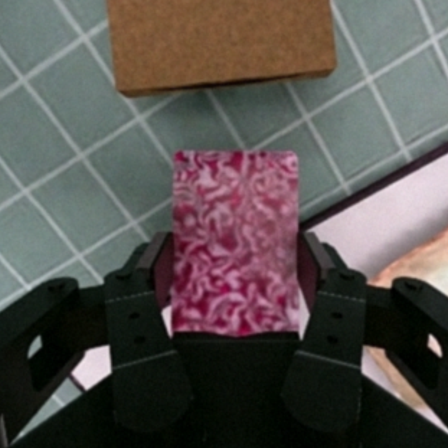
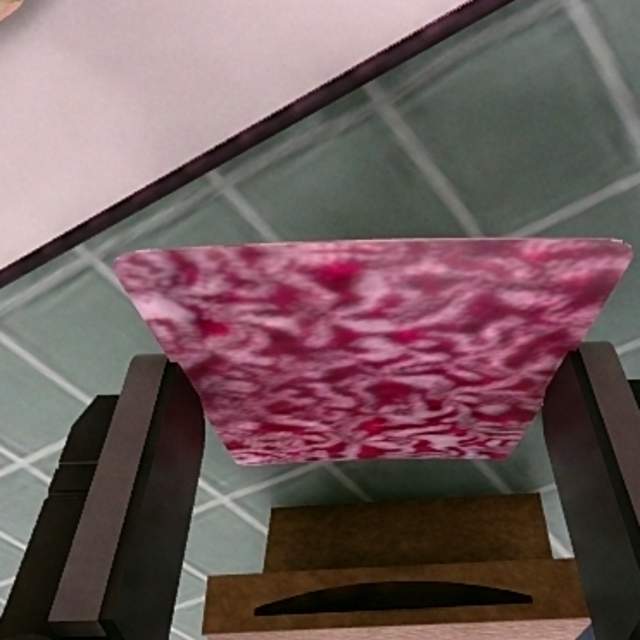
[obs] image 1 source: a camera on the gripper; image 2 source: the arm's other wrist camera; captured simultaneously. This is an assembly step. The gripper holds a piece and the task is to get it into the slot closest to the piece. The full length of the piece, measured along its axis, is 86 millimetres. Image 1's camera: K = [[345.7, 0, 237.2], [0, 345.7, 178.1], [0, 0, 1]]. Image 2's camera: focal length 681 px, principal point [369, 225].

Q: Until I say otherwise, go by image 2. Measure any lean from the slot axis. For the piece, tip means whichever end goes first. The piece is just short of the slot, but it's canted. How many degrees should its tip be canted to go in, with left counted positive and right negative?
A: -6.5°

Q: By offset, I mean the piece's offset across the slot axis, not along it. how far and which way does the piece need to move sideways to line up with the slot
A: 0.9 mm right

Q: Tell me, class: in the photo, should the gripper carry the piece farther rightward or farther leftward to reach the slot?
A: It should carry it farther rightward.

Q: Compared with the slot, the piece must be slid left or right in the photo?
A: Right

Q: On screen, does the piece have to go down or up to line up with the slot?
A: Down

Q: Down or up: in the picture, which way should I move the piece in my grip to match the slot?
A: down

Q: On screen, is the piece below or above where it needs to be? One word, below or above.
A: above

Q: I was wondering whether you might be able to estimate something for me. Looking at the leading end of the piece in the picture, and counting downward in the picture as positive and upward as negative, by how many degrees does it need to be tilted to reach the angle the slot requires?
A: +4.0°
